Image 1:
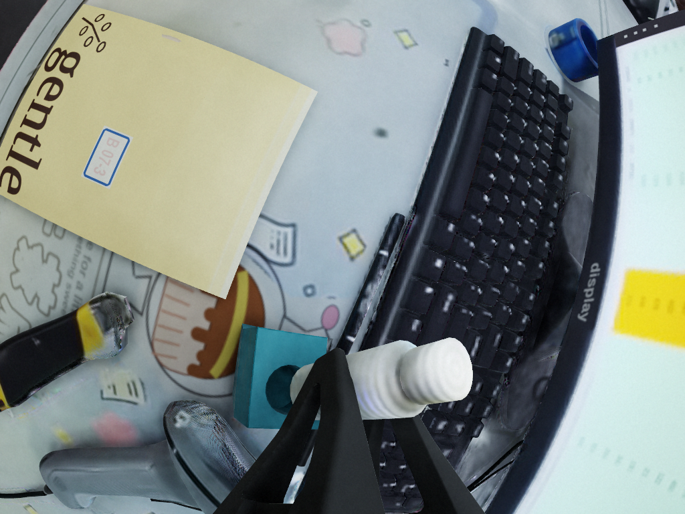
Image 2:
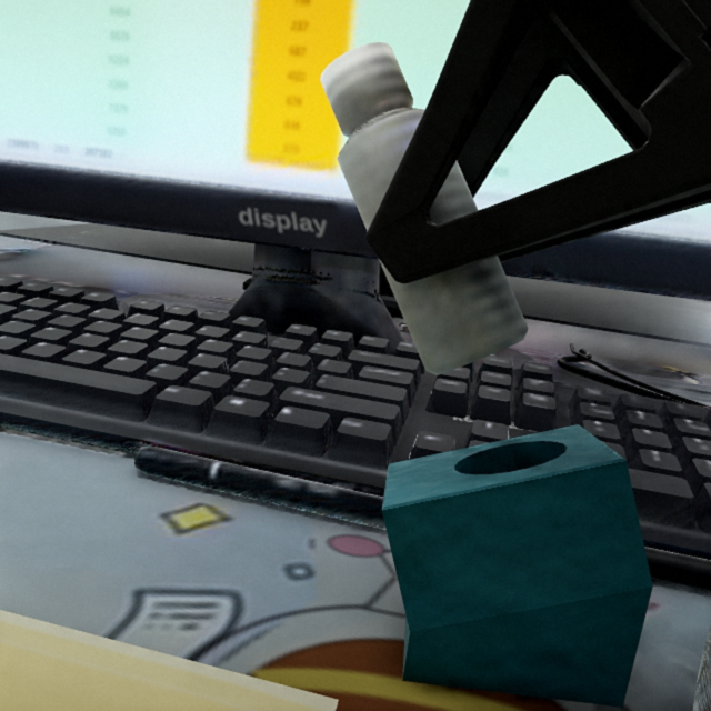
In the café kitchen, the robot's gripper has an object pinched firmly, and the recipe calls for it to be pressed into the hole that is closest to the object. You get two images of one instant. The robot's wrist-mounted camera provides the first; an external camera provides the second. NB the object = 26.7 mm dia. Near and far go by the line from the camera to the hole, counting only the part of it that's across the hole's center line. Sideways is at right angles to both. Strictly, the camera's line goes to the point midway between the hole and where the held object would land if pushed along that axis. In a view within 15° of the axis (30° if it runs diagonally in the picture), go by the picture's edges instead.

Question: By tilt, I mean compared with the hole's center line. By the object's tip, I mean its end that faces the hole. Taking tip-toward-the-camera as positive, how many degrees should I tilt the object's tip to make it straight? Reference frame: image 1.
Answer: -2.4 degrees
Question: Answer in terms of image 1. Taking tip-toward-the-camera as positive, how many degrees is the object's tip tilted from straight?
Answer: 2.4 degrees
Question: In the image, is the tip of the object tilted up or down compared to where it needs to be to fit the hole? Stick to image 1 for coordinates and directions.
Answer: down
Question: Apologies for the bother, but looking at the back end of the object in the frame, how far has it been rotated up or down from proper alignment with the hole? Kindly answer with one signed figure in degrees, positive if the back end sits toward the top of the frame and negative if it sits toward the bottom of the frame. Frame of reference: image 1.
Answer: +10.7°
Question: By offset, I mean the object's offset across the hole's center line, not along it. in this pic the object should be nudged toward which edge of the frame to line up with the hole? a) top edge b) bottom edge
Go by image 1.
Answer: b
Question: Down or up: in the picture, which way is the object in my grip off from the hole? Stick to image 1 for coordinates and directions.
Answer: up
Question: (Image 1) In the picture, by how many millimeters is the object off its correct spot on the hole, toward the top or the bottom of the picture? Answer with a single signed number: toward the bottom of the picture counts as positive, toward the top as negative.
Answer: -2.0 mm
